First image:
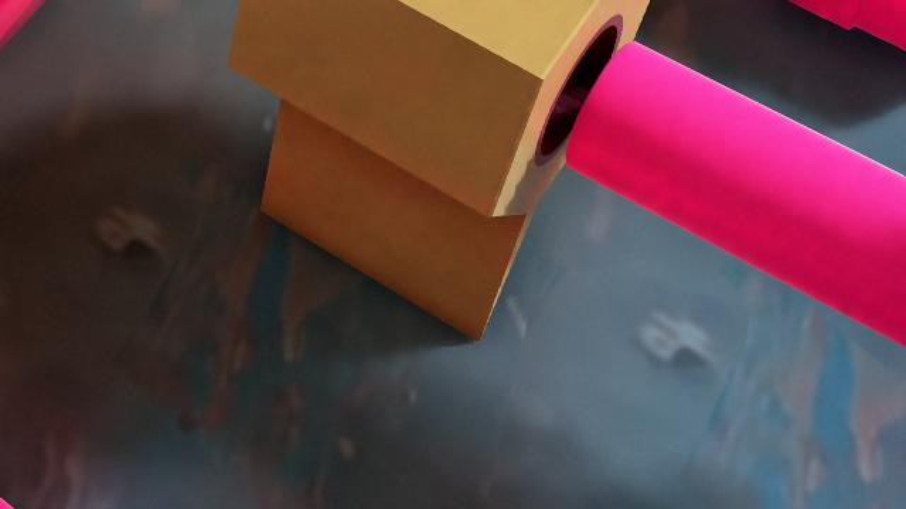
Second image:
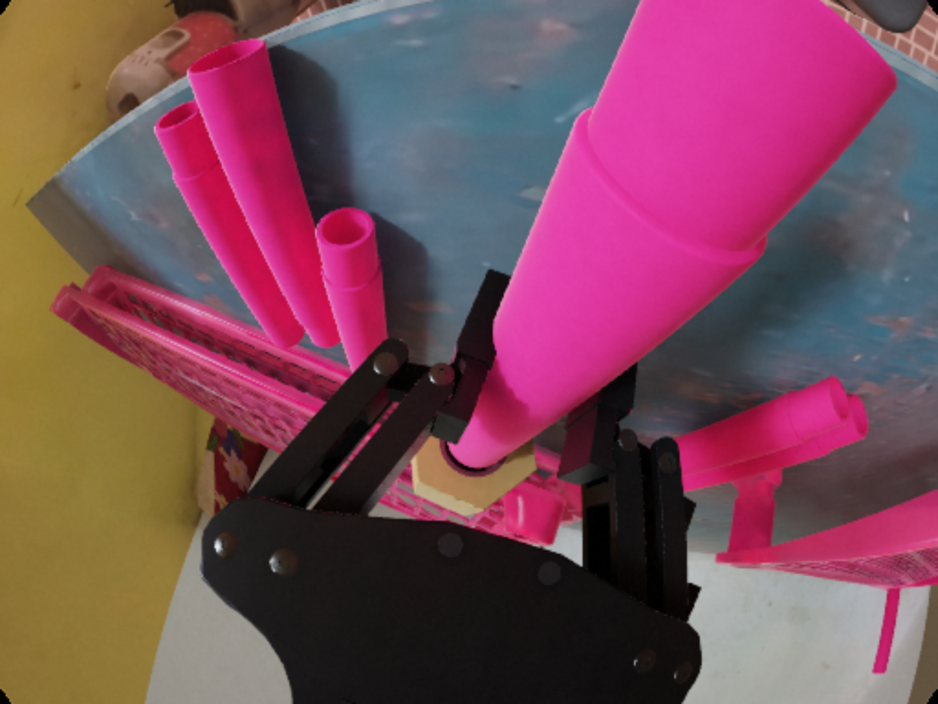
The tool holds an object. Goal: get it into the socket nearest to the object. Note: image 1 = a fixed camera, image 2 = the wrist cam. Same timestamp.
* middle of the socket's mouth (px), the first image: [579, 91]
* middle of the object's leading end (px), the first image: [600, 104]
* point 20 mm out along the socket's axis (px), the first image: [675, 143]
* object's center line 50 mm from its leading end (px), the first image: [850, 233]
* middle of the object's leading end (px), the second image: [477, 438]
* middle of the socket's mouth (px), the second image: [475, 441]
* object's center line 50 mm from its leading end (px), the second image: [503, 406]
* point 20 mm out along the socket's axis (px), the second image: [484, 430]
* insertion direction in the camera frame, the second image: [-0.16, 0.43, 0.89]
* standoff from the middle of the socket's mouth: 4.5 mm
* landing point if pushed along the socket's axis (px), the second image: [475, 440]
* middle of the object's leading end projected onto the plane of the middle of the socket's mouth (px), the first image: [579, 92]
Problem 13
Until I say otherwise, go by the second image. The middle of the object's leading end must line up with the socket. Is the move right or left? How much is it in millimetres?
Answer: left, 0.2 mm
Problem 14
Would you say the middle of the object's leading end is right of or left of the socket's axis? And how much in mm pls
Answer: right, 0.2 mm
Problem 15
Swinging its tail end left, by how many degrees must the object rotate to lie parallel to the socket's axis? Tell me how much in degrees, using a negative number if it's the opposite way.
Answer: -1
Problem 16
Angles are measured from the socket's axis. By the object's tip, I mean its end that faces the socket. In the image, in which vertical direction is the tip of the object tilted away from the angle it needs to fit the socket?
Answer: Up
